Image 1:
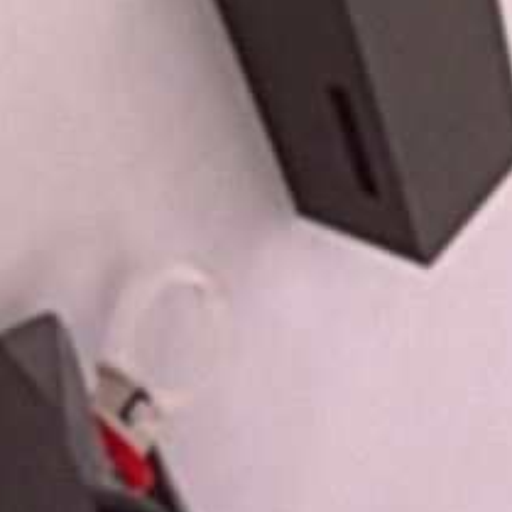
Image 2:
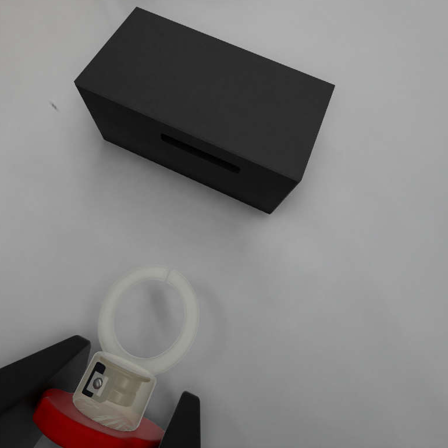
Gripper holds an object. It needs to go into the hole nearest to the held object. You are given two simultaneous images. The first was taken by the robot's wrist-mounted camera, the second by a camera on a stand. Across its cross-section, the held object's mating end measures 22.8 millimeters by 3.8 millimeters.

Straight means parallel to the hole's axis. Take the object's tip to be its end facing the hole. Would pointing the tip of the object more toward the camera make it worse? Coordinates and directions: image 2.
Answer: No
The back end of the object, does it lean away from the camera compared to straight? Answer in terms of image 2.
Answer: No
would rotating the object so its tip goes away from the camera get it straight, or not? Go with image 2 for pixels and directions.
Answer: no
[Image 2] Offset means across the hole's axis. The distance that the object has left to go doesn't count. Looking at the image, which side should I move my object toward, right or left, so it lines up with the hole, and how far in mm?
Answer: Left, 6.9 mm
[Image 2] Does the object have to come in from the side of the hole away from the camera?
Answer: Yes
